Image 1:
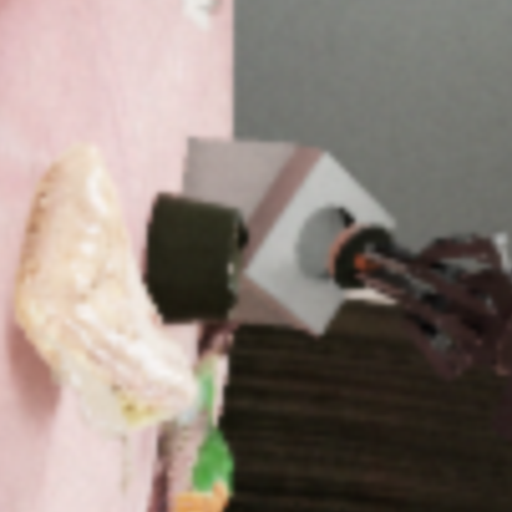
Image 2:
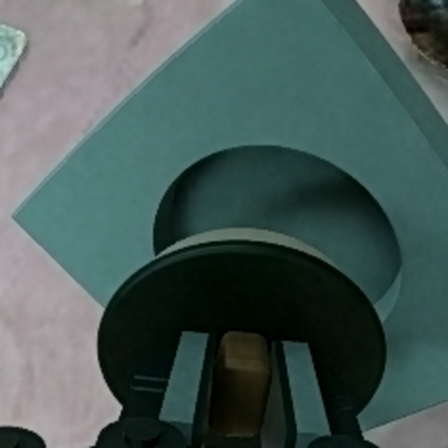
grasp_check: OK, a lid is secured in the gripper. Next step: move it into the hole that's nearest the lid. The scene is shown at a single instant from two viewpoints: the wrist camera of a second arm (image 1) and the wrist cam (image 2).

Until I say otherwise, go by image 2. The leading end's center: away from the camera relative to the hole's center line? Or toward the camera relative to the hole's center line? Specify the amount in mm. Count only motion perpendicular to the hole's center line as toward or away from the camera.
toward, 1 mm
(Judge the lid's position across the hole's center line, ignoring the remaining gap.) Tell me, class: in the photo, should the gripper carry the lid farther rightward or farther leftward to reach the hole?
It should carry it farther rightward.
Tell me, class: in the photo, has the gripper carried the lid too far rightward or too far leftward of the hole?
It has carried it too far leftward.
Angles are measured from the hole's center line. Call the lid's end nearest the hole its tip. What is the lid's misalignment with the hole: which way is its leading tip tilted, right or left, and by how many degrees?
Left, 13 degrees
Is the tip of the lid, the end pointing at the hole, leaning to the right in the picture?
No
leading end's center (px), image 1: (352, 250)
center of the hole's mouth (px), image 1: (327, 243)
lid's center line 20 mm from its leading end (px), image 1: (370, 262)
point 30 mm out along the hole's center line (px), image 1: (354, 252)
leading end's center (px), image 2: (243, 324)
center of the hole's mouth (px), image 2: (272, 263)
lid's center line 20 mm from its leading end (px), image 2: (239, 390)
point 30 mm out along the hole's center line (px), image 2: (241, 338)
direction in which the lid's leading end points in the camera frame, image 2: [-0.01, -0.72, 0.70]
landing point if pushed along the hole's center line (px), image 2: (270, 259)
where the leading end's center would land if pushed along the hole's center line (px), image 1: (328, 242)
